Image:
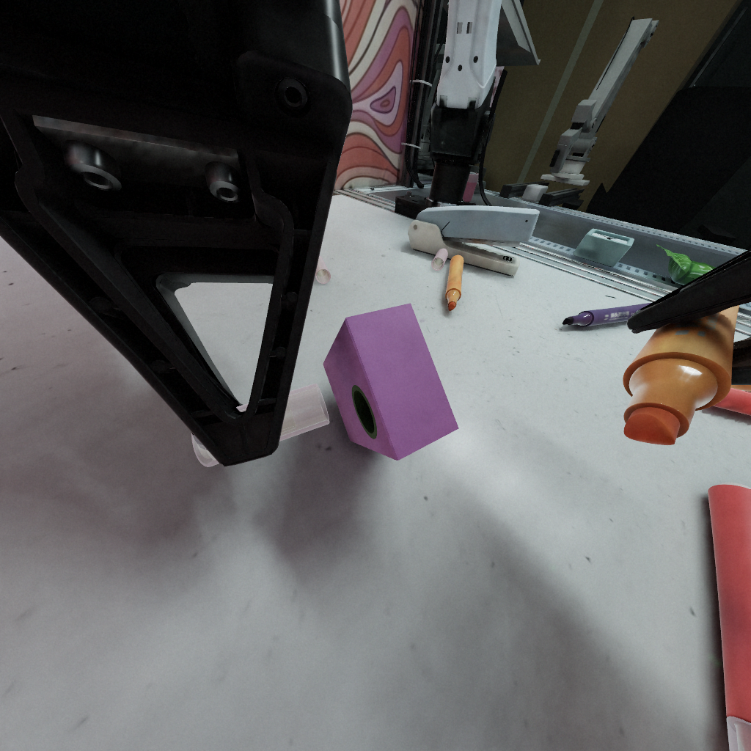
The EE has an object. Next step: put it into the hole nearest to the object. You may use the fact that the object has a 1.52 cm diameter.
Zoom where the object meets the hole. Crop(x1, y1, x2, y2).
crop(260, 350, 400, 490)
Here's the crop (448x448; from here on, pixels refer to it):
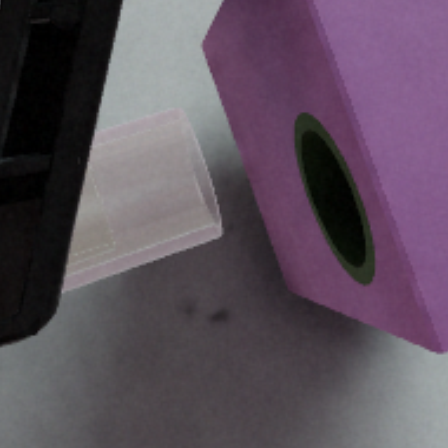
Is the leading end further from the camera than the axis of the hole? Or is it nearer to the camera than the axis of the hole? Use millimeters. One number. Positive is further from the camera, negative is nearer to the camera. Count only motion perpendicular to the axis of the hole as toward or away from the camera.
4
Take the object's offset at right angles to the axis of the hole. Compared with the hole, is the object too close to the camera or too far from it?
Too far
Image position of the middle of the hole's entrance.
(331, 198)
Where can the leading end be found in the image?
(200, 171)
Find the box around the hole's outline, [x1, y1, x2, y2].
[301, 129, 366, 267]
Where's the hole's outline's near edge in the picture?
(353, 194)
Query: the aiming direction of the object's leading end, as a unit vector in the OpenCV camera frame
[0.89, -0.28, 0.35]
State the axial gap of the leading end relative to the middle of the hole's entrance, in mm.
12
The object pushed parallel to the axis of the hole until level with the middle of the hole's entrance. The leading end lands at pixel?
(298, 135)
